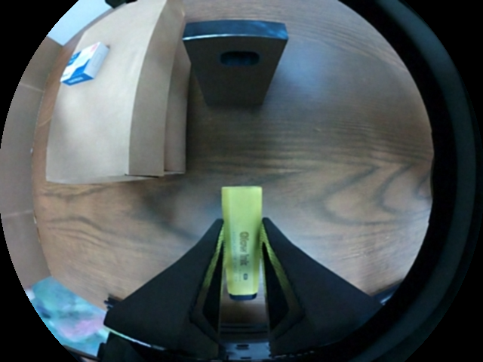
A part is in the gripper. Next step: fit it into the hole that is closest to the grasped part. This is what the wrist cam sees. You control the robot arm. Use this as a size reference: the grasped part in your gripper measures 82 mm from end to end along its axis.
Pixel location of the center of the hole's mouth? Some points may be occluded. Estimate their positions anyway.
[239, 58]

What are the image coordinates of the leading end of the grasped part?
[241, 187]

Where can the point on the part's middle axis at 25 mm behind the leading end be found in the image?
[242, 227]

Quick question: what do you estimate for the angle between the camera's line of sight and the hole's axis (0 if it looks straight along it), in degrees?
49.5°

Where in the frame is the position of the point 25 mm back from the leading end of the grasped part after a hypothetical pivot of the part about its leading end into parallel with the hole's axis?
[242, 227]

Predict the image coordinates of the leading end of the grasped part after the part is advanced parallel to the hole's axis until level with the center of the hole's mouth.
[239, 65]

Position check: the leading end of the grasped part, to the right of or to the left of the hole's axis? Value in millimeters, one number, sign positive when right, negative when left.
-0.3

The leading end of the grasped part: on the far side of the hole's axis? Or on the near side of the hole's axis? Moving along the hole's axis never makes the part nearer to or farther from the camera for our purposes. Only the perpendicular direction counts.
Far side

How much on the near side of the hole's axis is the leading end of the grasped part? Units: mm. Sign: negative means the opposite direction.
-8.2

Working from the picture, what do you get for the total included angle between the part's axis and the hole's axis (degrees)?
0.8°
